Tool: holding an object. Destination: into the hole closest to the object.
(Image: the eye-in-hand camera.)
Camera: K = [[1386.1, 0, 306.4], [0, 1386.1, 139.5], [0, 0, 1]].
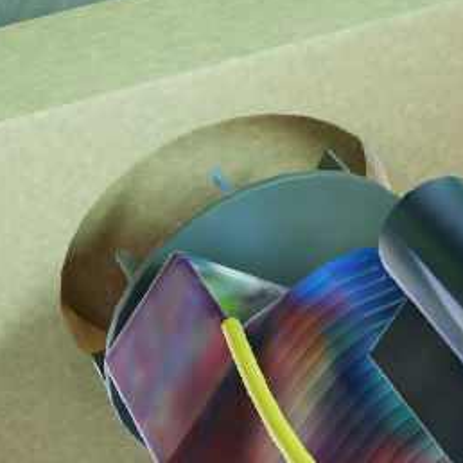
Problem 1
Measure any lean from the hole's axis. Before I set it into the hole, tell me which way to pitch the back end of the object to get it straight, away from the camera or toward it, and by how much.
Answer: Away from the camera by 4°

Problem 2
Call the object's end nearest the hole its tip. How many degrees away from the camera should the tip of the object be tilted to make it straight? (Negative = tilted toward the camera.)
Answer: -4°

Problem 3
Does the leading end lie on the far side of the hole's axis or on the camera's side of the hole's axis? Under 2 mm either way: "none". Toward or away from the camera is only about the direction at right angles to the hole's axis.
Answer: Far side

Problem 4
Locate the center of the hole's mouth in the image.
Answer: (233, 259)

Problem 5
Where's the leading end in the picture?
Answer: (256, 298)

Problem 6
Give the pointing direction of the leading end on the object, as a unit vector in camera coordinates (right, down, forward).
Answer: [-0.43, -0.48, 0.76]

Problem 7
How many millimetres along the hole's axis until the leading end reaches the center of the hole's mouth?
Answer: 6 mm

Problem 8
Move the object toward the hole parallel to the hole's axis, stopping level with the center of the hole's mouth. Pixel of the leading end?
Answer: (245, 276)

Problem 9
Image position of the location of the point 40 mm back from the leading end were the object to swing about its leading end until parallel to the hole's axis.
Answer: (338, 454)
